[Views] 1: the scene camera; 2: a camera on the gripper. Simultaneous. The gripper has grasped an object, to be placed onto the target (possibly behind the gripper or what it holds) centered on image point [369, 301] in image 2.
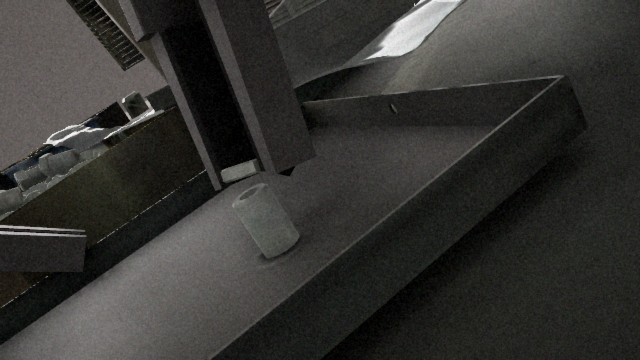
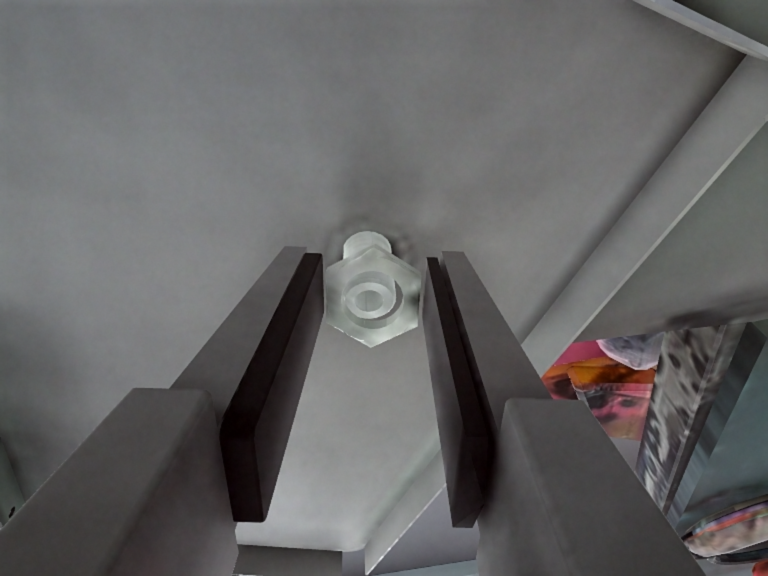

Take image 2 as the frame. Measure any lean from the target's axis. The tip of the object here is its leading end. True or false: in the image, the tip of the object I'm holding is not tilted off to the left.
True
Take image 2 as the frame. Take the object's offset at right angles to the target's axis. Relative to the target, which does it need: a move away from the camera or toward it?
away
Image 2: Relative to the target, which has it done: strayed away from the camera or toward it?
toward
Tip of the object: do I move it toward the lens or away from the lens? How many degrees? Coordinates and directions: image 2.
Toward the lens, 19°
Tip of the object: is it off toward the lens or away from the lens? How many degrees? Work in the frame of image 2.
Away from the lens, 19°
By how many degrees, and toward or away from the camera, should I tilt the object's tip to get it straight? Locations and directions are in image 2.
19 degrees, toward the camera.
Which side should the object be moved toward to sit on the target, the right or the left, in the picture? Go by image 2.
left
